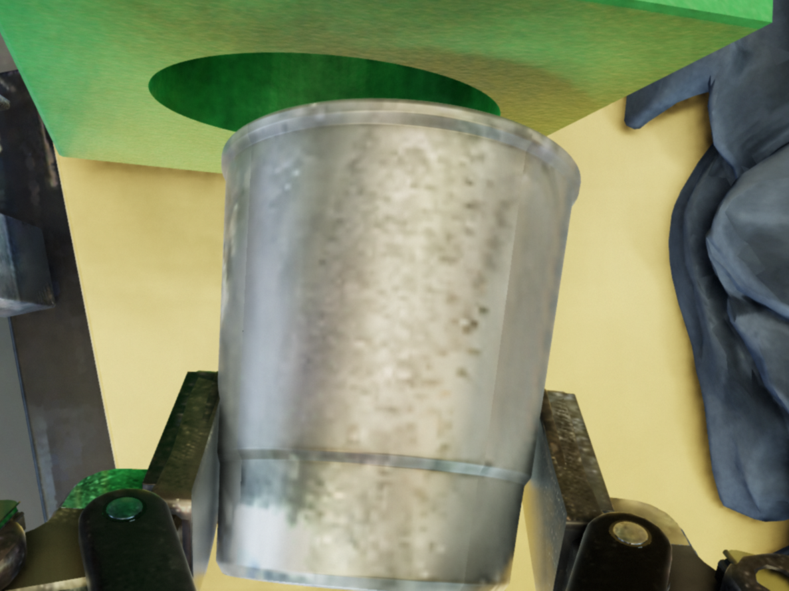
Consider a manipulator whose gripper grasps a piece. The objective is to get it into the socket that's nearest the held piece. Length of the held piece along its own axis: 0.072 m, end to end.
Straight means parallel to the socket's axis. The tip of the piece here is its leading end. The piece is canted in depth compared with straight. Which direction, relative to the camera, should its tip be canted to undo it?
Toward the camera
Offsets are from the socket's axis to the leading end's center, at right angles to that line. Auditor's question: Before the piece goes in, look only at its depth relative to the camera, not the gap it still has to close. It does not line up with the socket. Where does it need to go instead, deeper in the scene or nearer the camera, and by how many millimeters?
Deeper in the scene, 10.1 mm
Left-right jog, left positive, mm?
14.8 mm
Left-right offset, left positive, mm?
-14.8 mm
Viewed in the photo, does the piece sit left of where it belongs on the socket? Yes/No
No
